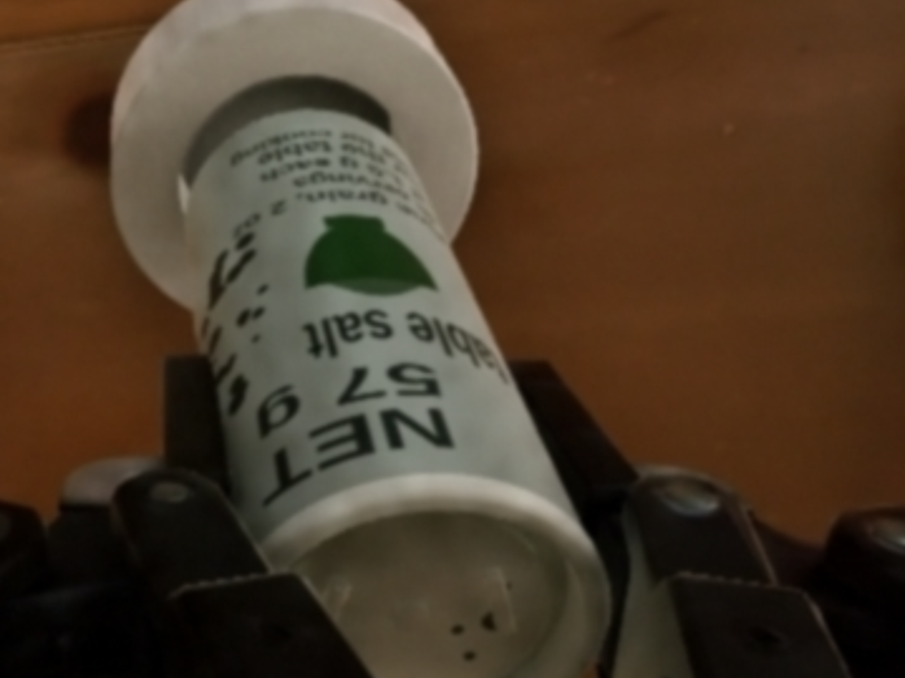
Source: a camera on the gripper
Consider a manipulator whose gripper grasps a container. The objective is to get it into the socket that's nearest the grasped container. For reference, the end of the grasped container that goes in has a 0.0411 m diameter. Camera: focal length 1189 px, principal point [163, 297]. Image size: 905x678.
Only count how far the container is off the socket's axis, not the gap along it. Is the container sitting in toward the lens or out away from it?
in
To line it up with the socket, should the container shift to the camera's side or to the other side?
the other side
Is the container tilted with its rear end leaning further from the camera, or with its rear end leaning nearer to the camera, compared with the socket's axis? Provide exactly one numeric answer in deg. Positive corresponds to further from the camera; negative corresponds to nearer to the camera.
0
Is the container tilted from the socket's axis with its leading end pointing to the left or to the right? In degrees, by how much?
0°
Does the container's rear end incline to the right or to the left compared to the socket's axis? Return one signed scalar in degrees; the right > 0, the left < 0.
0
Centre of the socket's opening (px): [294, 182]
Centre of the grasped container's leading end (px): [301, 215]
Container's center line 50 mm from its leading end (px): [346, 386]
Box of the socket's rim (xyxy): [179, 74, 408, 279]
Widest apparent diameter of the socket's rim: 232 px
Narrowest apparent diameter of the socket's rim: 202 px
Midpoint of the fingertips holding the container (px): [347, 420]
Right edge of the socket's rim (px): [407, 150]
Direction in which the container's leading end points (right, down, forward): [-0.03, -0.53, 0.85]
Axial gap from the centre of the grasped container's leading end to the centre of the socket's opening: 15.8 mm
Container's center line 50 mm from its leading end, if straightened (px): [348, 387]
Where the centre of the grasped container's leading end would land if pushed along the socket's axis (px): [290, 174]
